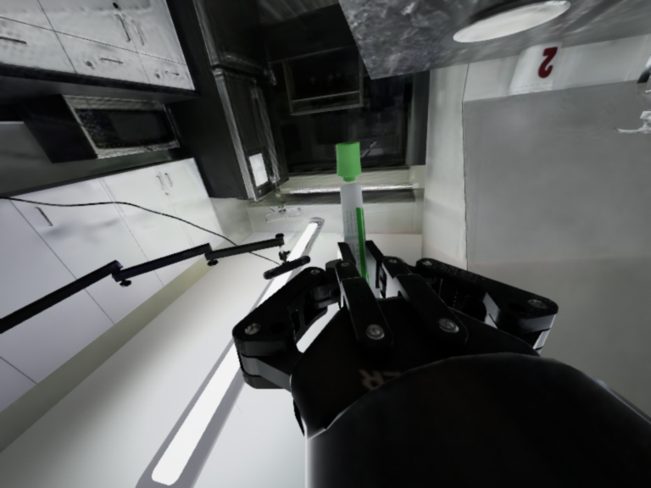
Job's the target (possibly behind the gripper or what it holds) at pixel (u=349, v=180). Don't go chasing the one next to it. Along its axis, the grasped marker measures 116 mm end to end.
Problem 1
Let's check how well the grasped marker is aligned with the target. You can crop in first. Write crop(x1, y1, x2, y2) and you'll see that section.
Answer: crop(310, 130, 410, 230)
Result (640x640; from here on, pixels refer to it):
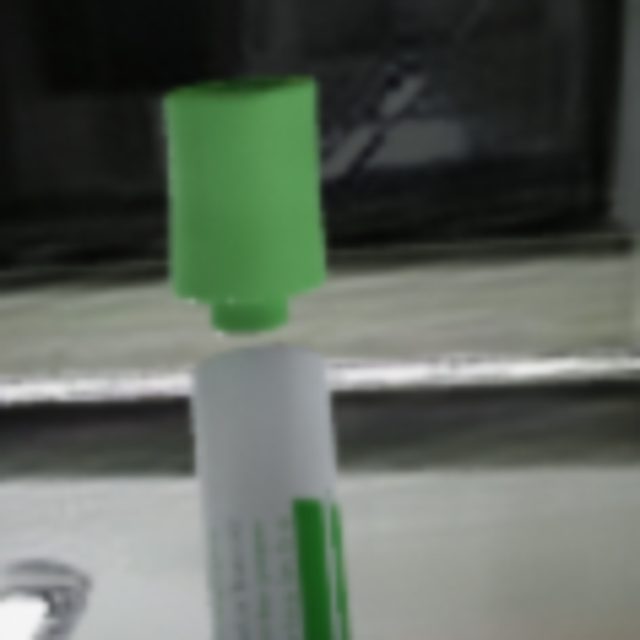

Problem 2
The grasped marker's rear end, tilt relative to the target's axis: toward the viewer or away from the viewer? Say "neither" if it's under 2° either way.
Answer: toward

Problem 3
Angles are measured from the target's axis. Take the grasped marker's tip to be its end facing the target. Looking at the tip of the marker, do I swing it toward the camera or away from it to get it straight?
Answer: Toward

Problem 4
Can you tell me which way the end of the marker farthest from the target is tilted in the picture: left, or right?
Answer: Right

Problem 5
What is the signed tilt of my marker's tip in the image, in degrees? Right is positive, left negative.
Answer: -2°

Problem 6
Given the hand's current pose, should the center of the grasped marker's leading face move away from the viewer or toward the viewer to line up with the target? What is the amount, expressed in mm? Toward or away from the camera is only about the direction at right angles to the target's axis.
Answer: Can't tell exactly from this view: probably between 9.0 mm toward and 4.0 mm away. I'd look again from closer, or from another side.

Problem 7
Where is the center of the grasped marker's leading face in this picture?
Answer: [257, 365]

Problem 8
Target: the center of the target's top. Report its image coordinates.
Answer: [250, 325]

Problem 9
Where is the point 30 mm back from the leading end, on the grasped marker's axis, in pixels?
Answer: [276, 603]

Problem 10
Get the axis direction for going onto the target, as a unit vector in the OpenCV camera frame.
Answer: [-0.10, -0.87, -0.48]

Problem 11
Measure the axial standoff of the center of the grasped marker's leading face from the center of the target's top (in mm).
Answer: 5.0 mm

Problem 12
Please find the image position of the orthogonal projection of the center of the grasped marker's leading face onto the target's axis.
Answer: [252, 366]

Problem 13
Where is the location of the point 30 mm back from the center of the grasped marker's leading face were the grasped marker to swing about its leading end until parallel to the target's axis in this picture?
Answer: [267, 586]

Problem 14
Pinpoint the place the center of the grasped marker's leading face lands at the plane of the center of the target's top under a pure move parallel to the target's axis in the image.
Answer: [255, 324]
